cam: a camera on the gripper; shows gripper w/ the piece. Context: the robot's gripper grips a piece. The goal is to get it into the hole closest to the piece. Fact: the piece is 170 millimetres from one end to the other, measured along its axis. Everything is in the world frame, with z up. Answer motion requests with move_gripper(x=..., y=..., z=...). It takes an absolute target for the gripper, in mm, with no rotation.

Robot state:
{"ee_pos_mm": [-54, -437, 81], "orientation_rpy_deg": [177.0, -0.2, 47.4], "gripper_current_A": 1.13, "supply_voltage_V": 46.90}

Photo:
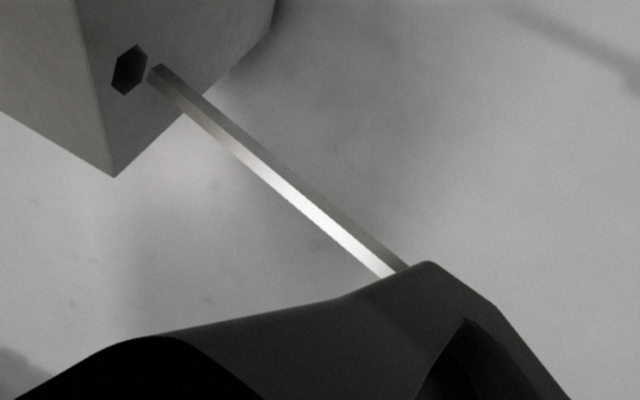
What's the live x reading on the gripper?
-54
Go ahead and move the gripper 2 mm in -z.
move_gripper(x=-54, y=-437, z=79)
